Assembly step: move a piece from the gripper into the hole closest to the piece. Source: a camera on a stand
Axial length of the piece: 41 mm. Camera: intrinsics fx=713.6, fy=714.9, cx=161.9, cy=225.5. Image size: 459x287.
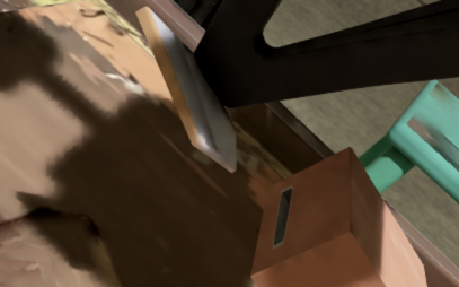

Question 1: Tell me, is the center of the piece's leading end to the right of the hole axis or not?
No
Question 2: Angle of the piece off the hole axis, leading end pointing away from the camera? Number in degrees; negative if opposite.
11
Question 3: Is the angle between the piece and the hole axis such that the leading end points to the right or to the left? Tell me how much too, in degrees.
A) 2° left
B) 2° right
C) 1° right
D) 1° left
A
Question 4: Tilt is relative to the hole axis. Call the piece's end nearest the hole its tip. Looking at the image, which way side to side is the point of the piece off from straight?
Left
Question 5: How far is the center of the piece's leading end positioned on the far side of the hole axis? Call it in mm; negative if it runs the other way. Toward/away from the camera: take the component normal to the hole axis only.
-3
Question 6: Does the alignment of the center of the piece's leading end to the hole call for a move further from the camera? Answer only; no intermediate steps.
Yes
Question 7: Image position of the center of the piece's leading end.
[235, 163]
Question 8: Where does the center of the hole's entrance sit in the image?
[283, 215]
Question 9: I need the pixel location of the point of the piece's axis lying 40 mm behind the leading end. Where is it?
[144, 15]
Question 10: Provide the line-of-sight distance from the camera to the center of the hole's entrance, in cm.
17.5 cm
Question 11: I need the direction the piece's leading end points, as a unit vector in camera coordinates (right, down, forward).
[0.51, 0.70, 0.50]
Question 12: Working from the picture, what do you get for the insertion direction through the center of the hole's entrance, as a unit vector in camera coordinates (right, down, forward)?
[0.57, 0.76, 0.31]
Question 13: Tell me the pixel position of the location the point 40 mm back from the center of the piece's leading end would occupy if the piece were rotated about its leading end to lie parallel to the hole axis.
[134, 14]
